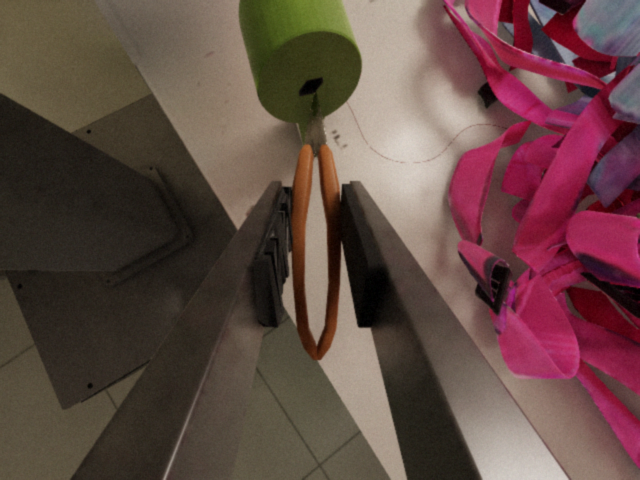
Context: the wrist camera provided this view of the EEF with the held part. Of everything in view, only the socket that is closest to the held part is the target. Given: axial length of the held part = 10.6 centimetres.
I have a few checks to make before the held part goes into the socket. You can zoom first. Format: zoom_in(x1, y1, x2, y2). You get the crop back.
zoom_in(270, 80, 370, 180)
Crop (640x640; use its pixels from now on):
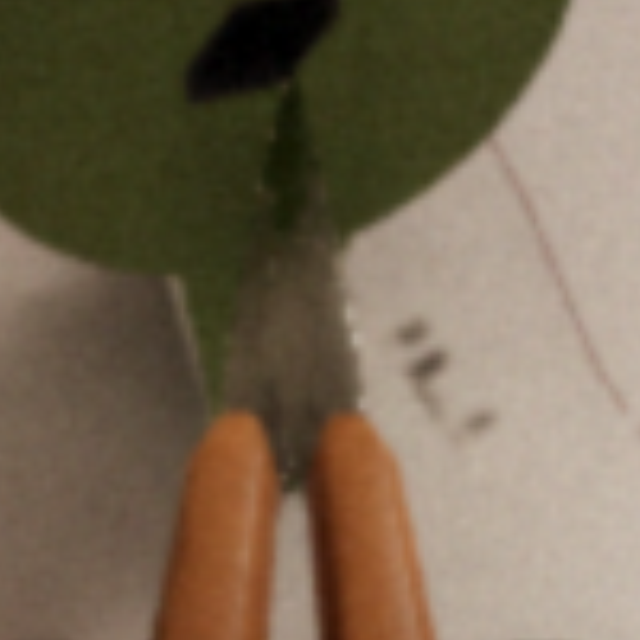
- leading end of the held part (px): (290, 63)
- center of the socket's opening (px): (260, 45)
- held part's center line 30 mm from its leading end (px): (294, 492)
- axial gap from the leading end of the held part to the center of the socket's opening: 1.7 mm
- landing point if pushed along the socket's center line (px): (283, 41)
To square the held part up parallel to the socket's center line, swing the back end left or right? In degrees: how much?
right, 14°
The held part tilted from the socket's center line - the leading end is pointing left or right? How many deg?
right, 14°
